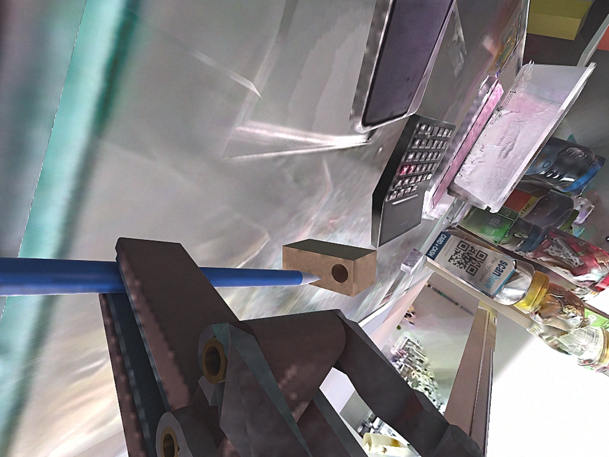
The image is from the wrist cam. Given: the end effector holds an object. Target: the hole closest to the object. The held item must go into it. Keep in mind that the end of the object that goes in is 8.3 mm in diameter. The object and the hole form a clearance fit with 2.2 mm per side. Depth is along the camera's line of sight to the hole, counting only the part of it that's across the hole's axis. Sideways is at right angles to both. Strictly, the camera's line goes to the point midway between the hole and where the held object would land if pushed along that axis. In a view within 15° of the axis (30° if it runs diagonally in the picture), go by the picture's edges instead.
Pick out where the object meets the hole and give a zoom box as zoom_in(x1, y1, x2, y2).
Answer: zoom_in(260, 220, 360, 320)
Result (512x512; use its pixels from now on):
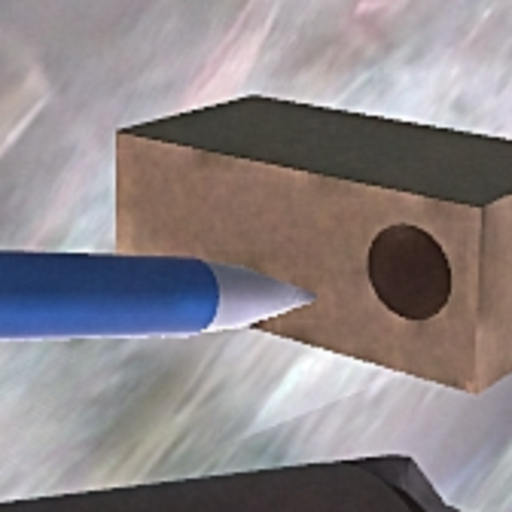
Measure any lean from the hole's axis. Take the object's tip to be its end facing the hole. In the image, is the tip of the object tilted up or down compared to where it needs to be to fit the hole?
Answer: down
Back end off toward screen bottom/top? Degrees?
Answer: Toward screen top, 14°
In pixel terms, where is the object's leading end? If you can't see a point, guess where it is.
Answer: (313,296)
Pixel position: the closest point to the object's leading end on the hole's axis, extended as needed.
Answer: (317,315)
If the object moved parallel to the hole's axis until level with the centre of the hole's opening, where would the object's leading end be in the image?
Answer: (405,255)
